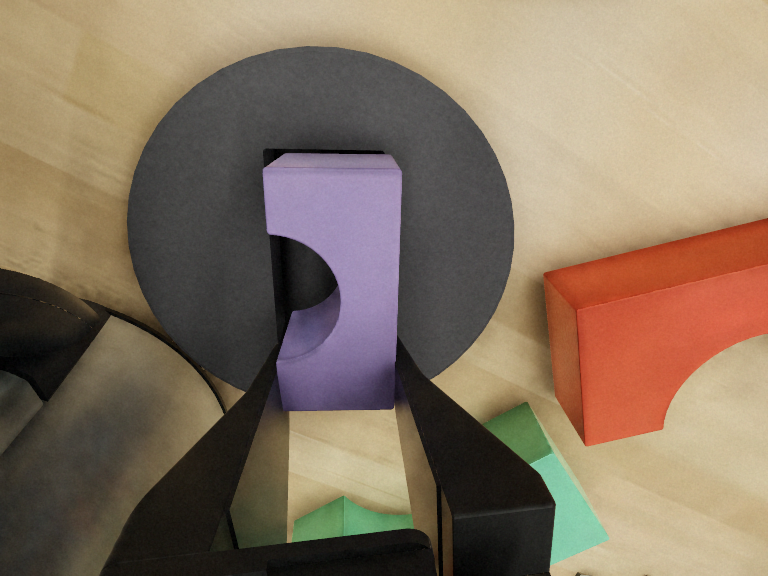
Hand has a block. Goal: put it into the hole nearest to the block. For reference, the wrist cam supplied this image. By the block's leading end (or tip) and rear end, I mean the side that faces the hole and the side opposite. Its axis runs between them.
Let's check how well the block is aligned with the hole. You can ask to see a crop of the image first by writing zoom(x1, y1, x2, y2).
zoom(100, 0, 530, 430)
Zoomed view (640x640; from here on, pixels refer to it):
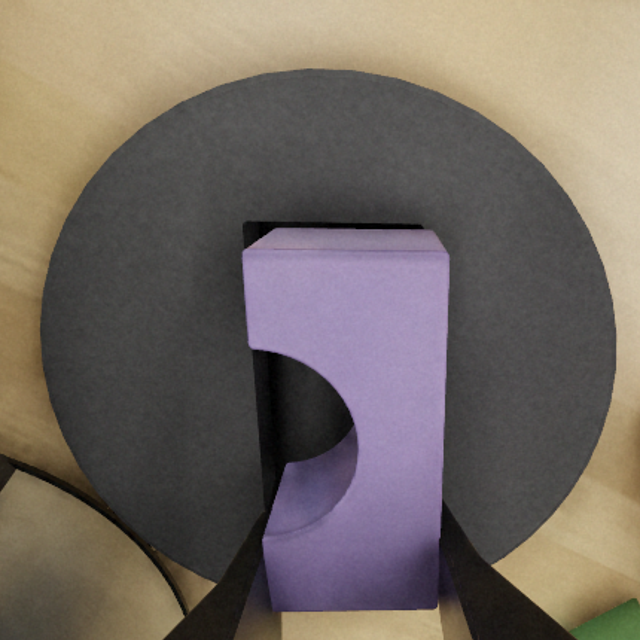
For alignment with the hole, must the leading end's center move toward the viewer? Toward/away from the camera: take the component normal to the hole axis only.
no
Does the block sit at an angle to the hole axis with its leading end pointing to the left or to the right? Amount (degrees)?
right, 1°
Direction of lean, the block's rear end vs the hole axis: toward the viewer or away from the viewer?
toward
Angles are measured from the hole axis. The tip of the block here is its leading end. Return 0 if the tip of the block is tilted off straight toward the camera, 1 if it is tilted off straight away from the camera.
1
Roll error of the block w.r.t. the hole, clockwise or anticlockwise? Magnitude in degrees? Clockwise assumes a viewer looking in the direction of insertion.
0°
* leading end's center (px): [356, 389]
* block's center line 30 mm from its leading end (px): [351, 435]
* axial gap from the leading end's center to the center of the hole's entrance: 6.3 mm
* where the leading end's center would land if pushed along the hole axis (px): [357, 379]
